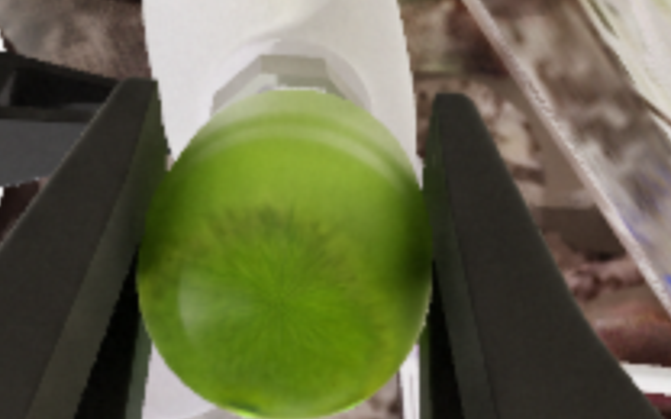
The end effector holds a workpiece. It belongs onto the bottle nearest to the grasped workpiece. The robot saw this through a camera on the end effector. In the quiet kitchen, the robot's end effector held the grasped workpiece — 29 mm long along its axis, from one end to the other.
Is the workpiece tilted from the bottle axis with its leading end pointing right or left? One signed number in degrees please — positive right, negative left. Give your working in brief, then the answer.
Leading end at [294, 214]
20 mm back along its center line: [285, 271]
If it were straight, that would be at [297, 288]
The difference has a component of 11.7 px left
At about 11.54 px/mm, that's 11.7 / 11.54 = 1.0 mm
Its tail end leans asin(1.0 / 20) = 3° that way, so its leading end points right
Answer: 3
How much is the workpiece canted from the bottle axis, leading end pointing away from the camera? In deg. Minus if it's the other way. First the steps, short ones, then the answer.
Leading end at [294, 214]
20 mm back along its center line: [285, 271]
If it were straight, that would be at [297, 288]
The difference has a component of 16.9 px toward the camera
At about 10.79 px/mm, that's 16.9 / 10.79 = 1.6 mm
Its tail end leans asin(1.6 / 20) = 5° that way, so its leading end points away from the camera
Answer: 5
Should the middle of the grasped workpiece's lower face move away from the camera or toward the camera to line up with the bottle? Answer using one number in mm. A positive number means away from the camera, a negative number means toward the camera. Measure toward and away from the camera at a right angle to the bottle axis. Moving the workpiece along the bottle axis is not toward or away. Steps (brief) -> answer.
Leading end at [294, 214], bottle at [288, 155]
Gap along the axis ≈ 23.2 mm
Pushed straight on, it lands at [291, 152]
Its miss has a component of 2.3 px toward the camera
Scale that way ≈ 7.95 px/mm
Offset = 2.3 / 7.95 = 0.3 mm
Answer: 0.3
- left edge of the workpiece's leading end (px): [166, 217]
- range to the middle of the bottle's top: 14.8 cm
